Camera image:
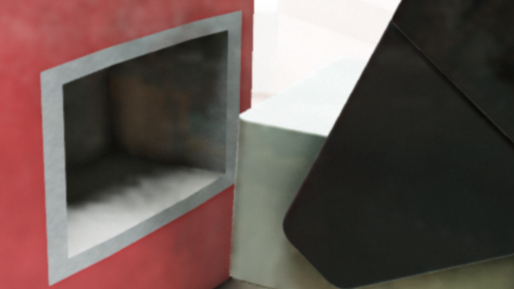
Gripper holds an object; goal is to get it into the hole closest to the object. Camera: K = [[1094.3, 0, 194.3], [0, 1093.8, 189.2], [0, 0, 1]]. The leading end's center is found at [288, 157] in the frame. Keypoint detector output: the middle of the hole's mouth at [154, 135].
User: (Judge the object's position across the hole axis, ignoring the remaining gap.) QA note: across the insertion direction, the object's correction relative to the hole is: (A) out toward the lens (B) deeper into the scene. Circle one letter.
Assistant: A

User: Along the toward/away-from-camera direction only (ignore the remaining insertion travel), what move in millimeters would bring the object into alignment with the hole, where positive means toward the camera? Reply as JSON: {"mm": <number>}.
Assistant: {"mm": 8.4}

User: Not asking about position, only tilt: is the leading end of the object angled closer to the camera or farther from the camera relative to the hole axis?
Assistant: closer

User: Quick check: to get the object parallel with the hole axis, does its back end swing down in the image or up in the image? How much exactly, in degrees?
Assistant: up, 0.7°

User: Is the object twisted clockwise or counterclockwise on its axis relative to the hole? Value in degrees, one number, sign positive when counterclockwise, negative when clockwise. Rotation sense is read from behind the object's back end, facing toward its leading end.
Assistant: 0.2

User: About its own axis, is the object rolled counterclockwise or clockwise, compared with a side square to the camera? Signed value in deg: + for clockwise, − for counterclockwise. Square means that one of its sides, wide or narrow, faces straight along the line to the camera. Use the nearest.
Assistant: -20.6
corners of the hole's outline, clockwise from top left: [62, 81], [228, 27], [225, 176], [68, 261]
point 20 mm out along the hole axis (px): [281, 160]
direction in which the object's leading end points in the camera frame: [-0.89, -0.20, 0.41]
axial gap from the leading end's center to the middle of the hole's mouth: 16.8 mm
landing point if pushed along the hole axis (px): [185, 137]
